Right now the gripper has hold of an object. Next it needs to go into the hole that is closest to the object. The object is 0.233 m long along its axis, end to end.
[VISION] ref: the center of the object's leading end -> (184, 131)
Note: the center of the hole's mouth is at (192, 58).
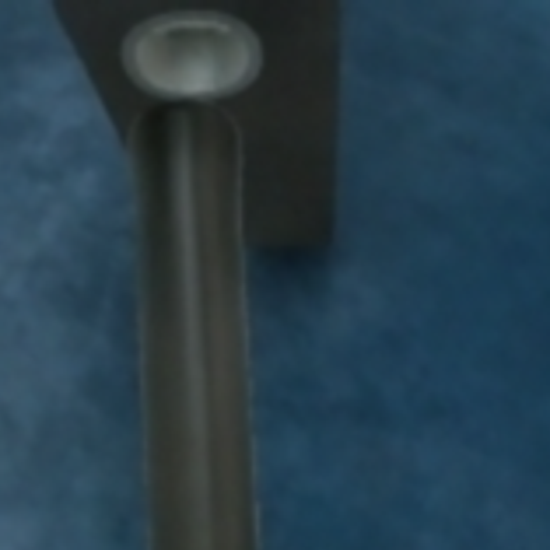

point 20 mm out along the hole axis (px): (195, 132)
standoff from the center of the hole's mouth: 19.4 mm
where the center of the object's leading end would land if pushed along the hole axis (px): (182, 59)
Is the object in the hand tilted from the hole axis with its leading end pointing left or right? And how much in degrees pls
0 degrees
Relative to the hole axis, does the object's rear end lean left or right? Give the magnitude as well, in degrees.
0 degrees
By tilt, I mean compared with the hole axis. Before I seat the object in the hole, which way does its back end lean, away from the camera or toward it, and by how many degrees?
Toward the camera, by 3 degrees.
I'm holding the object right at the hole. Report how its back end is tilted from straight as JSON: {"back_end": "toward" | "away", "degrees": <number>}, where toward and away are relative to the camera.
{"back_end": "toward", "degrees": 3}
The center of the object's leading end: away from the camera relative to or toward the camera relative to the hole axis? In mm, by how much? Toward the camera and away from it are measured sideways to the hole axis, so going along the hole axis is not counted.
away, 0.3 mm
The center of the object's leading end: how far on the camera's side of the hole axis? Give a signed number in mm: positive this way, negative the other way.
-0.3
